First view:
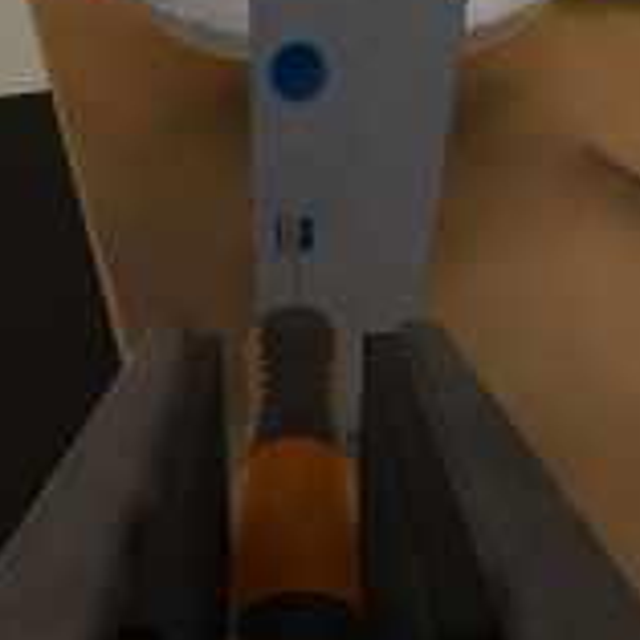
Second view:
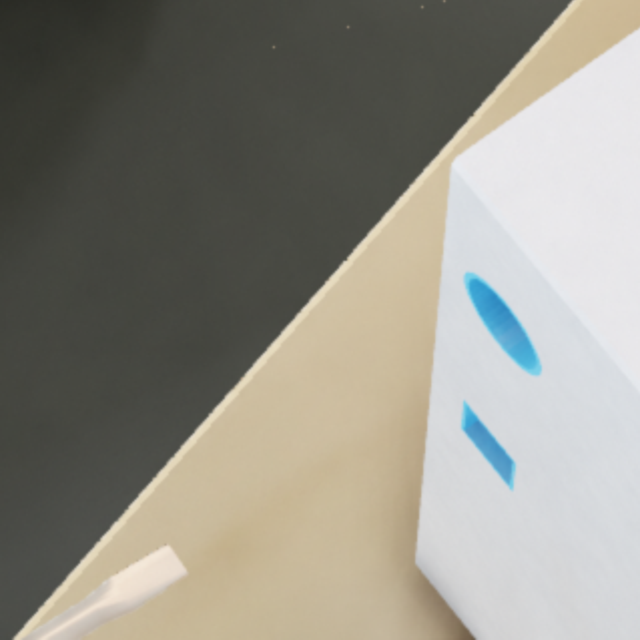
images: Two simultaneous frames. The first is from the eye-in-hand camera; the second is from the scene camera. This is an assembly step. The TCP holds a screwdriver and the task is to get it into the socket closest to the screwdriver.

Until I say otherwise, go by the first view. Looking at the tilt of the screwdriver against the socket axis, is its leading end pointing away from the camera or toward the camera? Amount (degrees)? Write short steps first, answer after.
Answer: Leading end at (291, 217)
50 mm back along its center line: (295, 378)
If it were straight, that would be at (302, 417)
The difference has a component of 37.4 px toward the camera
At about 5.95 px/mm, that's 37.4 / 5.95 = 6.3 mm
Its tail end leans asin(6.3 / 50) = 7° that way, so its leading end points away from the camera
=> Away, 7°
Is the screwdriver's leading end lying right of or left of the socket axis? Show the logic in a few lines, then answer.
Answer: Leading end at (291, 217), socket at (298, 73)
Gap along the axis ≈ 34.1 mm
Pushed straight in, it lands at (286, 119)
Its miss has a component of 14.5 px left
Scale that way ≈ 5.45 px/mm
Offset = 14.5 / 5.45 = 2.7 mm
=> Left
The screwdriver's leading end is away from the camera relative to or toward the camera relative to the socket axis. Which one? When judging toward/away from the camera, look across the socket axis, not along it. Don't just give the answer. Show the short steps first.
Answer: The first view: leading end at (291, 217), socket at (298, 73)
The second view: leading end at (177, 559), socket at (502, 324)
Let g be the gap along the axis, d the offset away from the first view's camera, and s the offset to the right in the first view
s ≈ -2.7 mm
In the first view it looks 20.8 mm out along the axis: 0.39 g + 0.92 d + 0.02 s = 20.8
In the second view it looks 35.2 mm out along the axis: 0.97 g + 0.23 d - 0.08 s = 35.2
Solving: g = 34.1 mm, d = 8.2 mm
=> Away
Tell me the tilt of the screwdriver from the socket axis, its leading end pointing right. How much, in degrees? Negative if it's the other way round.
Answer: 1
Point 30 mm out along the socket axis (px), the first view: (304, 156)
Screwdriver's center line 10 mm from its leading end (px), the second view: (84, 618)
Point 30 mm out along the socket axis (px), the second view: (229, 519)
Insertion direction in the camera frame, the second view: [0.80, -0.55, 0.24]
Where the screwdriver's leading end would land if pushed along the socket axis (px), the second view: (484, 340)
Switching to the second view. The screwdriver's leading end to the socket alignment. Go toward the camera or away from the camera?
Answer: Toward
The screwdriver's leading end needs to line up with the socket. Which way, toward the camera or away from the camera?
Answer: Toward
